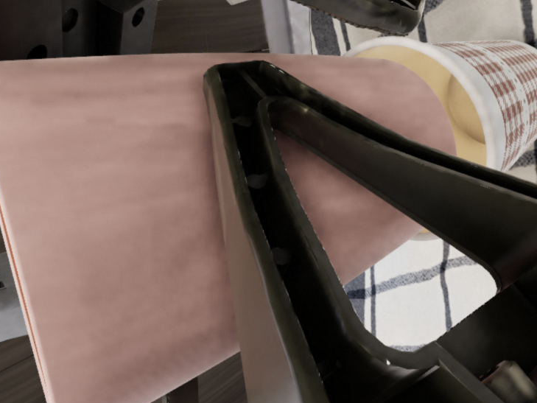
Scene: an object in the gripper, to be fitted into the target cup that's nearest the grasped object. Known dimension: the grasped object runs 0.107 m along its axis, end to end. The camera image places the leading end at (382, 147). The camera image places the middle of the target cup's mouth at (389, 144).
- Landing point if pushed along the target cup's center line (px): (395, 141)
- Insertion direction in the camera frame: [0.72, -0.28, 0.64]
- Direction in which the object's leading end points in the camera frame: [0.79, -0.20, 0.59]
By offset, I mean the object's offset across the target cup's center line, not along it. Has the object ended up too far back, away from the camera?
No
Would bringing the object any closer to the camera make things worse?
Yes
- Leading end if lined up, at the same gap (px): (376, 150)
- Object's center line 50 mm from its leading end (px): (256, 183)
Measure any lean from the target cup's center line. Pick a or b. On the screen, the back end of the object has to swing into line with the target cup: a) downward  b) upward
a
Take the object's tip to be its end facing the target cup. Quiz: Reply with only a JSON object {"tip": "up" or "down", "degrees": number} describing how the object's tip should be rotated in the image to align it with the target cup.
{"tip": "up", "degrees": 6}
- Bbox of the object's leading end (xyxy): [325, 58, 460, 231]
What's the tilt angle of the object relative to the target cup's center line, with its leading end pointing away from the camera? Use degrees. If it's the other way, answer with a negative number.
-3
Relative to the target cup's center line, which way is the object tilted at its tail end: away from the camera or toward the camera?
Away
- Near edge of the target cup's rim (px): (474, 106)
